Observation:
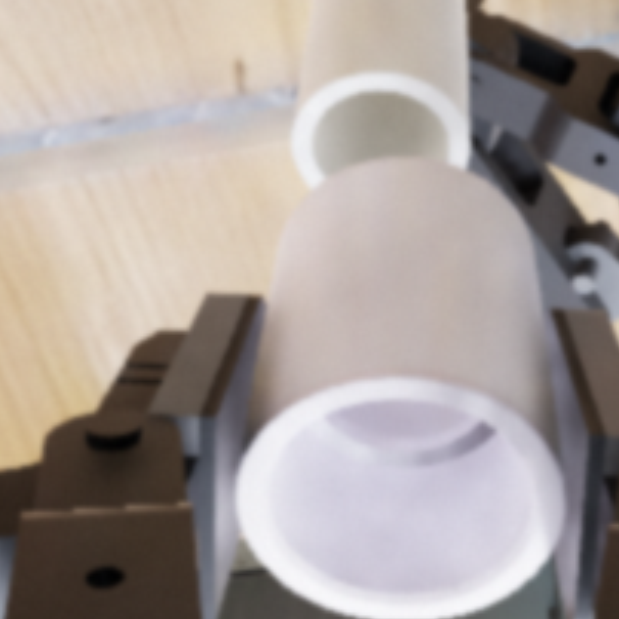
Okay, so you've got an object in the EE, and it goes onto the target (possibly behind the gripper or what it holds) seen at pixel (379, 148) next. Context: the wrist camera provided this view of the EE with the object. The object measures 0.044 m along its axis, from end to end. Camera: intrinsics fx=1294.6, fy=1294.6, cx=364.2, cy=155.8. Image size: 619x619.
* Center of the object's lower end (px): (405, 267)
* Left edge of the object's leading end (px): (276, 260)
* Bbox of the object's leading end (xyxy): [277, 155, 534, 369]
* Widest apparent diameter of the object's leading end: 257 px
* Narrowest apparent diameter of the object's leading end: 213 px
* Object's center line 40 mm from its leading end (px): (400, 482)
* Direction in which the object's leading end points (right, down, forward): [0.04, -0.49, 0.87]
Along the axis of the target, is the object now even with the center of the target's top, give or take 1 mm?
No
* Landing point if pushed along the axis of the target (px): (410, 140)
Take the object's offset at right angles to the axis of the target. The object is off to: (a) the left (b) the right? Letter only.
b
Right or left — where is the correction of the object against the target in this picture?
Left
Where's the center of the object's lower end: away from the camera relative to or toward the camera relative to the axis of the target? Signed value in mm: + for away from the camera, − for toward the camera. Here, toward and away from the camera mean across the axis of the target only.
-1.8
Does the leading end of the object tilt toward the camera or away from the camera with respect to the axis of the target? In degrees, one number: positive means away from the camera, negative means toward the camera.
8.2
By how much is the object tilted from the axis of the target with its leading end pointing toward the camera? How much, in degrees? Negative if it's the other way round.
-8.2
